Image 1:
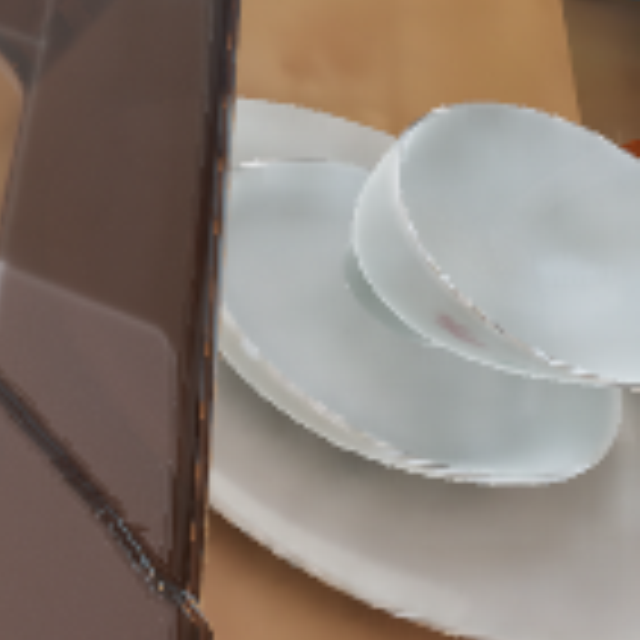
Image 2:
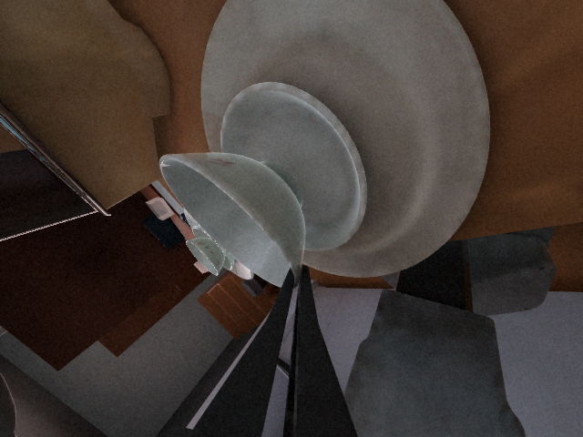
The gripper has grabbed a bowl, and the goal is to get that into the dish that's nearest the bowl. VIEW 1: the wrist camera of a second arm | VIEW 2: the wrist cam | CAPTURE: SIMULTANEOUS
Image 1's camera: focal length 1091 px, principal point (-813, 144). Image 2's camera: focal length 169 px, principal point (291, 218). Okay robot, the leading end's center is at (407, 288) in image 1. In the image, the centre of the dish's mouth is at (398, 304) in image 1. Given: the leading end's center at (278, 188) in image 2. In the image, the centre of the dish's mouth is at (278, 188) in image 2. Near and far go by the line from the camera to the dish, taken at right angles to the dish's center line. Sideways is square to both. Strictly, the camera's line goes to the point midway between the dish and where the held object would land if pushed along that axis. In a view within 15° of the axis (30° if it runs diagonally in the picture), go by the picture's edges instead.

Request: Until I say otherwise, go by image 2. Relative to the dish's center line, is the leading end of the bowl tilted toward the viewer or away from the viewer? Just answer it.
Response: Toward
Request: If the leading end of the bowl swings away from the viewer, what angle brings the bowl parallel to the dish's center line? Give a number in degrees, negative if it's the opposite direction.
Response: 6
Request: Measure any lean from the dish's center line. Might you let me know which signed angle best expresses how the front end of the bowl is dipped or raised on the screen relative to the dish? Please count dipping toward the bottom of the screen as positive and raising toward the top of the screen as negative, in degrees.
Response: -4°
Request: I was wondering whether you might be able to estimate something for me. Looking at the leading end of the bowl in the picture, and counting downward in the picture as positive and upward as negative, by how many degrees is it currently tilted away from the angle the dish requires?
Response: -4°
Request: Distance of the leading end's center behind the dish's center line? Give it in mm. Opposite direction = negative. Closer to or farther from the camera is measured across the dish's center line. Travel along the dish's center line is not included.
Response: -6
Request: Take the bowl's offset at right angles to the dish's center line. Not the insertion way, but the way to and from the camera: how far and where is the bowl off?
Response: 6 mm too close to the camera
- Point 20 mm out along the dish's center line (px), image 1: (443, 282)
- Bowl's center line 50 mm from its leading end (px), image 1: (539, 243)
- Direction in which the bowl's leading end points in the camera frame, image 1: [0.00, 0.46, 0.89]
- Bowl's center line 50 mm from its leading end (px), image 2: (235, 226)
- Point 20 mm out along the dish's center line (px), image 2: (264, 199)
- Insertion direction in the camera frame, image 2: [0.57, -0.56, 0.60]
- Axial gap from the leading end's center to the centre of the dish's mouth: 5 mm
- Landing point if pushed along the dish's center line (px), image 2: (281, 185)
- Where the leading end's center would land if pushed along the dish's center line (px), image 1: (397, 293)
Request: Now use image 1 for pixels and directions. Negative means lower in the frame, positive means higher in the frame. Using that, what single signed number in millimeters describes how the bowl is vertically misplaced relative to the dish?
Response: +4 mm
